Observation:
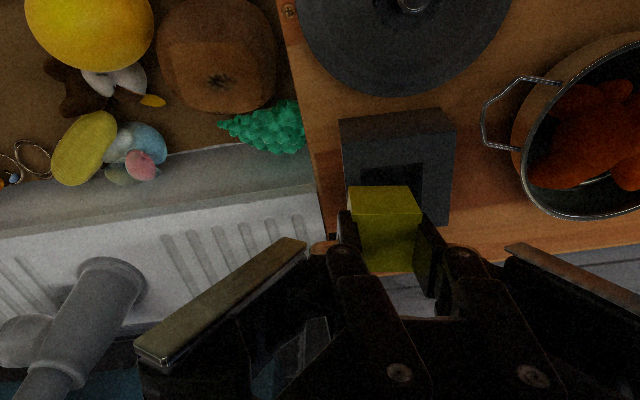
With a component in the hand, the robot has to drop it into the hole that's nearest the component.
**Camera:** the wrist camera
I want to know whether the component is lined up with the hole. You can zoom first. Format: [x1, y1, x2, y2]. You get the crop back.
[310, 130, 470, 290]
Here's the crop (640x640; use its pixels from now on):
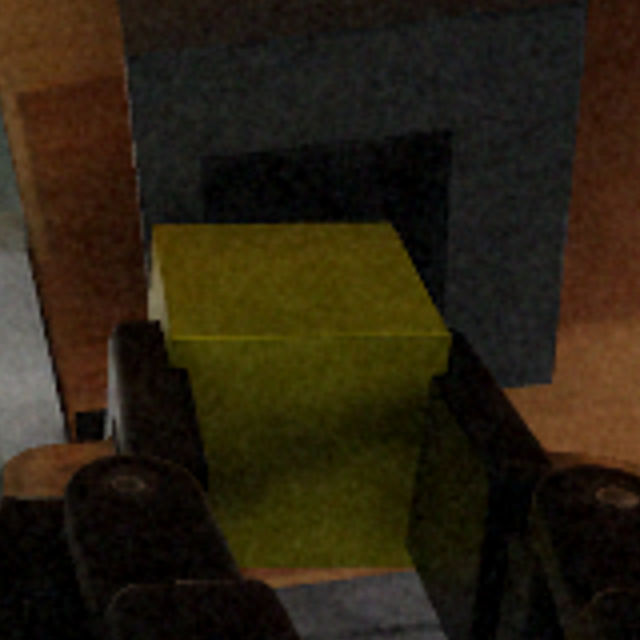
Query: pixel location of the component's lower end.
(264, 331)
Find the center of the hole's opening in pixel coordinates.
(327, 248)
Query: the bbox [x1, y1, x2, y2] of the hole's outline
[199, 128, 451, 355]
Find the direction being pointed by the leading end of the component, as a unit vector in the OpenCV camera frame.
[0.00, -0.45, 0.89]
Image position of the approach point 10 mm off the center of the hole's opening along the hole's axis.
(340, 293)
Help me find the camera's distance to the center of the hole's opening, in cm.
19.7 cm
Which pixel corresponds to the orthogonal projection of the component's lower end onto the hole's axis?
(346, 313)
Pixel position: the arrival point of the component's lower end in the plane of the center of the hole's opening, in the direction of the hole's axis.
(249, 265)
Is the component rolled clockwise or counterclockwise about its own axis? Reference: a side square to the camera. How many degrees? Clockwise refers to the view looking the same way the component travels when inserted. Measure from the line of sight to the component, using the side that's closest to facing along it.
clockwise, 18°
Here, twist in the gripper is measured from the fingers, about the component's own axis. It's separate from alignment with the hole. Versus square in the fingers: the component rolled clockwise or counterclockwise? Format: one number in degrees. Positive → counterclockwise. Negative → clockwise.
2
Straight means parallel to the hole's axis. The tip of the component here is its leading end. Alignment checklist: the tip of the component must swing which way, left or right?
right
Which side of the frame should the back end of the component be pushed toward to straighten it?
Left
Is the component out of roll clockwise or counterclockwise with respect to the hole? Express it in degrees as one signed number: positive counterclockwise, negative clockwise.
-7
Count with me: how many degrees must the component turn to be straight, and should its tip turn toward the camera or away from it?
9 degrees, toward the camera.
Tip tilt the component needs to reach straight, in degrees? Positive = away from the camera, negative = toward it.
-9°
